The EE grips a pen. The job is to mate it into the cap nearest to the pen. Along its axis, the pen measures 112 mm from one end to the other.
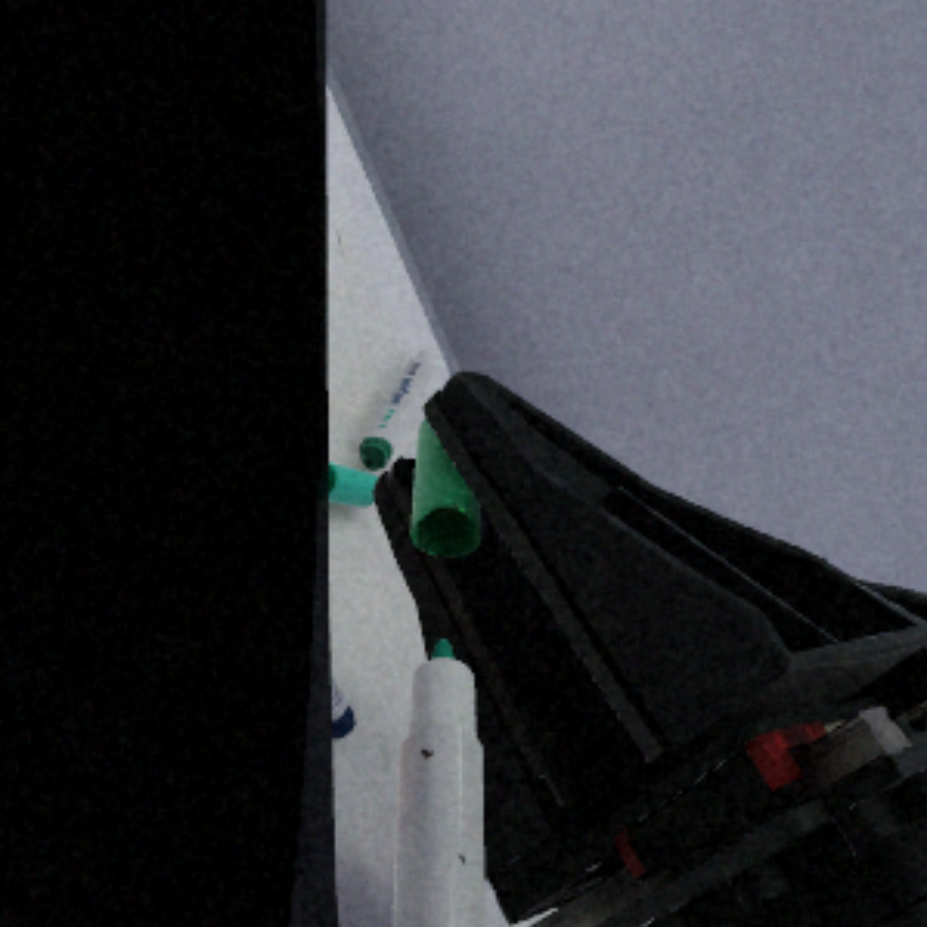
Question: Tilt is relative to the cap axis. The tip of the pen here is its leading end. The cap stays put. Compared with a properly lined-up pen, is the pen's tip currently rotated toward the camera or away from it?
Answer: The tip is rotated 10° toward the camera.

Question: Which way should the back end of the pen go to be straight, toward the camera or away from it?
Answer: Toward the camera, by 10°.
